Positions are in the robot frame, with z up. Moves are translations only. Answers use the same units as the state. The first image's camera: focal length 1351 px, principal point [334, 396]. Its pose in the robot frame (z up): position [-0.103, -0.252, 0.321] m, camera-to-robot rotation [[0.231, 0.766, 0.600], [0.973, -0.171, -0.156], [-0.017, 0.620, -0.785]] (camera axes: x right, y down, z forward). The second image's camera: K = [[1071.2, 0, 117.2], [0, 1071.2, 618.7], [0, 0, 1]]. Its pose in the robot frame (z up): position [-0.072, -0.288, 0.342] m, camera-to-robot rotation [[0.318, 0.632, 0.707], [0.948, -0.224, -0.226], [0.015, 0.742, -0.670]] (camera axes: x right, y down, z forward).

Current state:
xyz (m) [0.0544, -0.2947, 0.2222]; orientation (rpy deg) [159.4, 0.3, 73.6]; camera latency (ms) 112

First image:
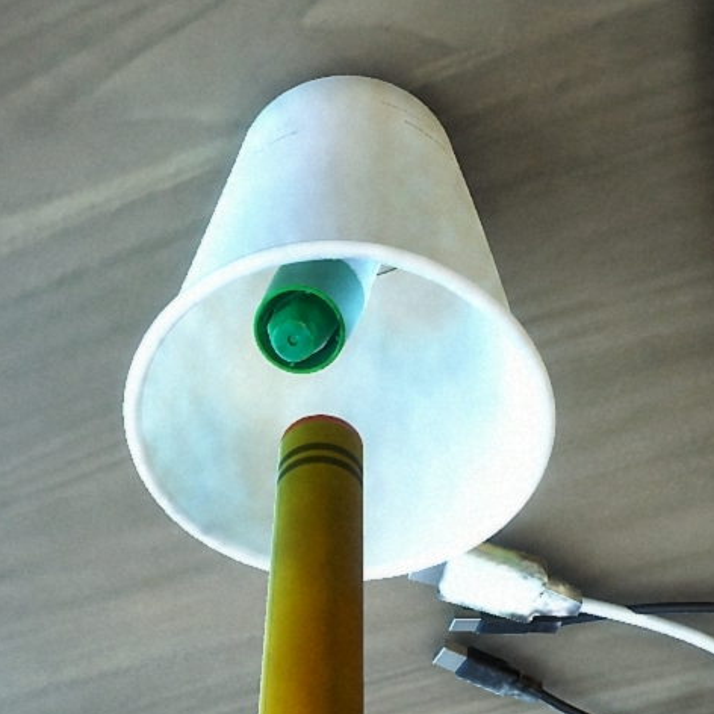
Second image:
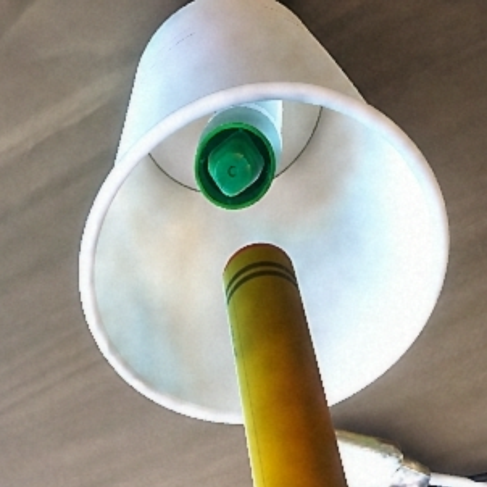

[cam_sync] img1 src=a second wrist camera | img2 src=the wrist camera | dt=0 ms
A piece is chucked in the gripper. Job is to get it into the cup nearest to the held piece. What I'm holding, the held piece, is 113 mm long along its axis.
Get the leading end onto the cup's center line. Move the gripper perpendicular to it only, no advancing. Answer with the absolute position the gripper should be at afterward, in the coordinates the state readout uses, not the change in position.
[0.0661, -0.2947, 0.2222]
